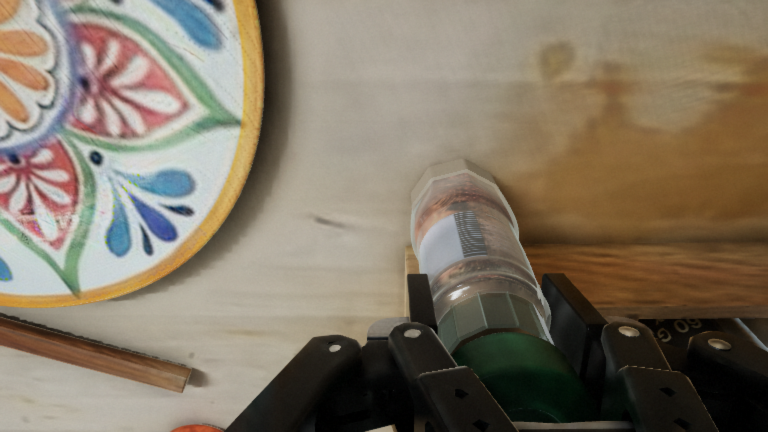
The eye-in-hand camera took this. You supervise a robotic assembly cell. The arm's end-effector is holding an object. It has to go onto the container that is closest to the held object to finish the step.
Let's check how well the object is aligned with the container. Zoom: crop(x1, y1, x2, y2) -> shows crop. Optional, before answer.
crop(380, 172, 640, 432)
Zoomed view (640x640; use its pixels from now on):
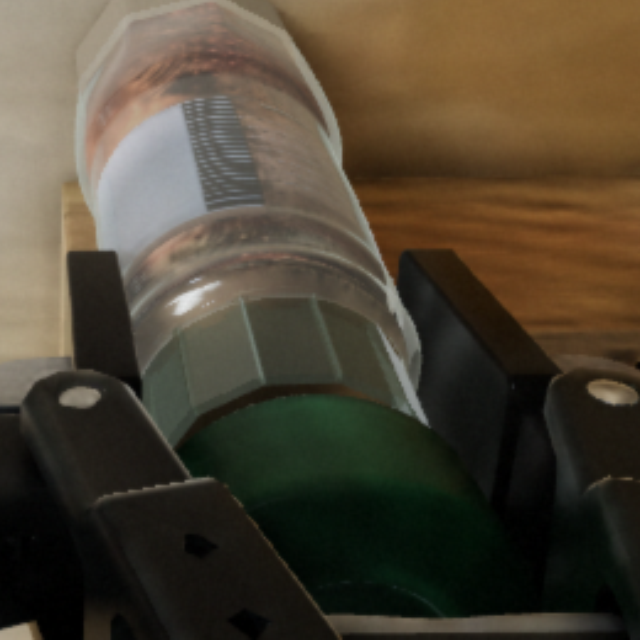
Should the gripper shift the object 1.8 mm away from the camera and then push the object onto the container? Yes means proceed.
No. That move goes the wrong way. Tilt the object's tail end 9 degrees away from the camera, pivoting on its leading end. Move the object 1.8 mm towards the camera. Then guide it straight on.
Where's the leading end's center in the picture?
(306, 542)
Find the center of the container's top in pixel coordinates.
(292, 483)
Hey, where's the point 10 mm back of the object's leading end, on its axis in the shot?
(326, 605)
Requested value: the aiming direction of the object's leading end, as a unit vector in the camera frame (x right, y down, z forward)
[0.02, -0.33, 0.94]
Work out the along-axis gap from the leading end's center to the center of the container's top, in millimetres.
7.2 mm
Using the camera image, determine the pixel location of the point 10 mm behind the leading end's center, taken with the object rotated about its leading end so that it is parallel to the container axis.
(326, 617)
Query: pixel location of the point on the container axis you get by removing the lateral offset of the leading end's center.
(305, 531)
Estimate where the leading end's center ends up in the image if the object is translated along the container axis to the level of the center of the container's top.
(293, 494)
